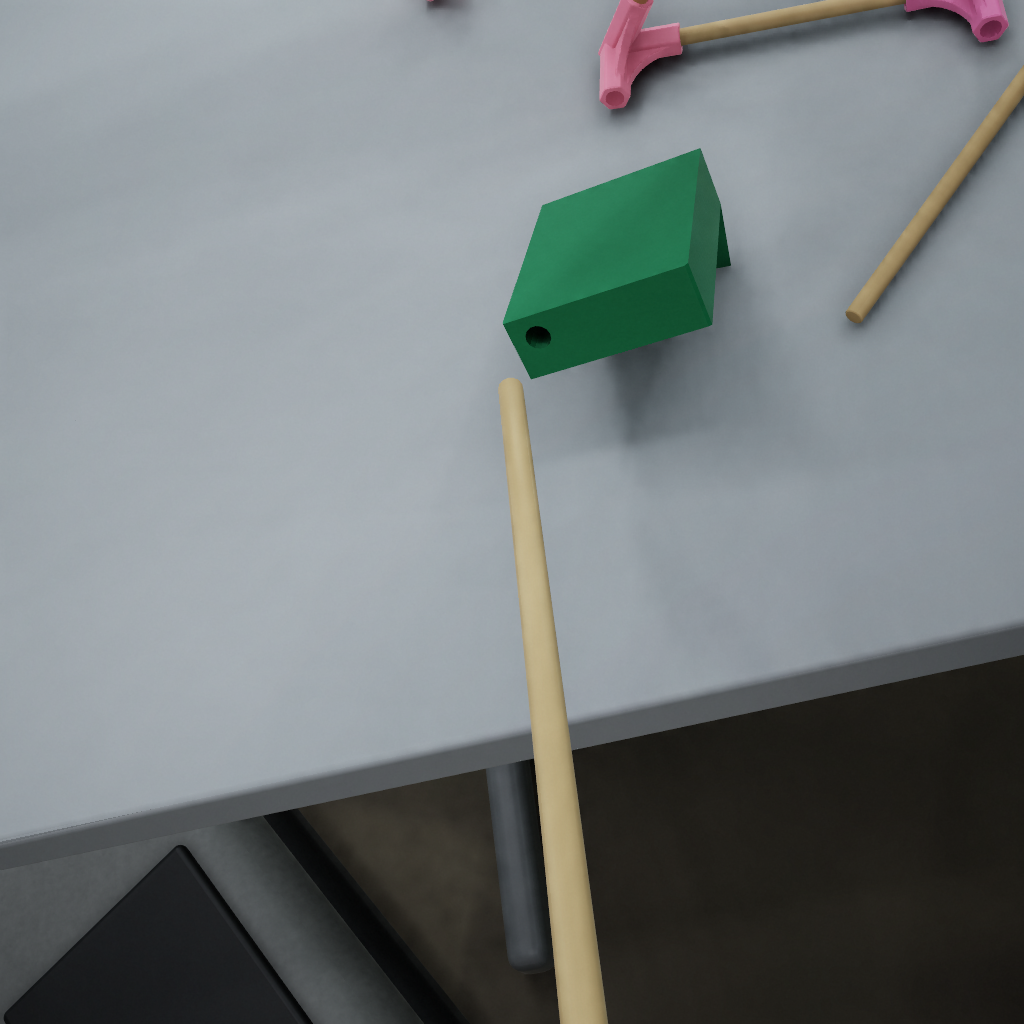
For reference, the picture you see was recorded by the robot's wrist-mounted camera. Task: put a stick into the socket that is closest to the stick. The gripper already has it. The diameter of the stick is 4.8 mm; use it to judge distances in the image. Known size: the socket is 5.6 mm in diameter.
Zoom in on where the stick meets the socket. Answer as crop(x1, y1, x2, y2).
crop(320, 150, 630, 460)
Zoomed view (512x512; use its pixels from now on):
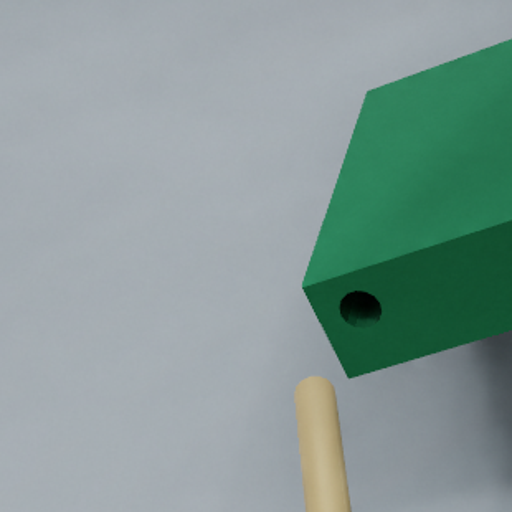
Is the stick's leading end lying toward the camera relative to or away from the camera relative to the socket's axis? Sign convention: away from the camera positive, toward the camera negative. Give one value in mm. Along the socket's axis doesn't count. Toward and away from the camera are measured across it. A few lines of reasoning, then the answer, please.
Leading end at [314, 392], socket at [360, 309]
Gap along the axis ≈ 32.3 mm
Pushed straight in, it lands at [357, 252]
Its miss has a component of 53.9 px toward the camera
Scale that way ≈ 6.7 px/mm
Offset = 53.9 / 6.7 = 8.0 mm
Final answer: -8.0
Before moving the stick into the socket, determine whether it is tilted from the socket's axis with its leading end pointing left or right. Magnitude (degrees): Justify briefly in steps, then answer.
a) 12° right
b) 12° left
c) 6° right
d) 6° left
Leading end at [314, 392]
20 mm back along its center line: [325, 486]
If it were straight, that would be at [283, 496]
The difference has a component of 37.6 px right
At about 9.39 px/mm, that's 37.6 / 9.39 = 4.0 mm
Its back end leans asin(4.0 / 20) = 12° that way, so its leading end points left
Final answer: b
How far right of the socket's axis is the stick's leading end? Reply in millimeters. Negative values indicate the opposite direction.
-2.5
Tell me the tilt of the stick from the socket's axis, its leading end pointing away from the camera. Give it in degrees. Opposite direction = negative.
7
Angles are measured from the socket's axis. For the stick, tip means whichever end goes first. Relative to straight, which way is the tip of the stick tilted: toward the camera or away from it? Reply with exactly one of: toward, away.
away
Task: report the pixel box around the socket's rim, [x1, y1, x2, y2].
[339, 290, 381, 328]
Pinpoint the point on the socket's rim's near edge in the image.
[365, 291]
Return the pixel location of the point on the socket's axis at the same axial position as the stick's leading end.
[319, 452]
